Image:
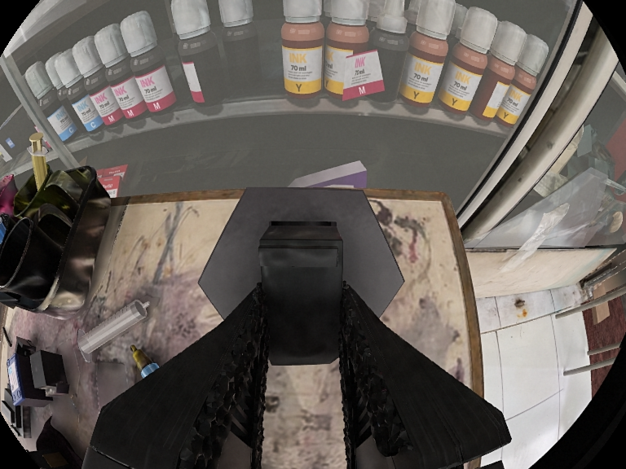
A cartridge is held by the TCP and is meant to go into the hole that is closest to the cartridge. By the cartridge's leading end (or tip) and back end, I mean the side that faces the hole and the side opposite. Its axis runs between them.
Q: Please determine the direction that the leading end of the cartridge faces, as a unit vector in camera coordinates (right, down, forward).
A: [-0.01, -0.26, 0.97]
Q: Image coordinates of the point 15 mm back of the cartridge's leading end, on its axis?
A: (304, 306)
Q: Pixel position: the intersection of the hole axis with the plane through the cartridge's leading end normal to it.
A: (304, 288)
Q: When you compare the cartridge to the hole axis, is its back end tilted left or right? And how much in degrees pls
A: 6° left
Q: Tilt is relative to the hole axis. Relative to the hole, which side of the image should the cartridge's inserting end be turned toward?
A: Left
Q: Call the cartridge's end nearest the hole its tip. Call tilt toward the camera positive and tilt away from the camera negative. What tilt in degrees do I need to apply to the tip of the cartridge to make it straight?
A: -4°
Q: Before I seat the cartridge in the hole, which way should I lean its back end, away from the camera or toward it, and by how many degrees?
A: Toward the camera, by 4 degrees.
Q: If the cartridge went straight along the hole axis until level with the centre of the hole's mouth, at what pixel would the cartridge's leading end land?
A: (304, 285)
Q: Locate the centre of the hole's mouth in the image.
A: (304, 285)
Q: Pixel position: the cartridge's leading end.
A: (304, 288)
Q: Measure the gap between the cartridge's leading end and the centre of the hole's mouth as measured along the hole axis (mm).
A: 4.1
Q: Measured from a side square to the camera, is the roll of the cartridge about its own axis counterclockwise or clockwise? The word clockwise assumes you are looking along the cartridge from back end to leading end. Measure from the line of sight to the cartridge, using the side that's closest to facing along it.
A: counterclockwise
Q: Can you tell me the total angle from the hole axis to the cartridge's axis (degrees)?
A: 7
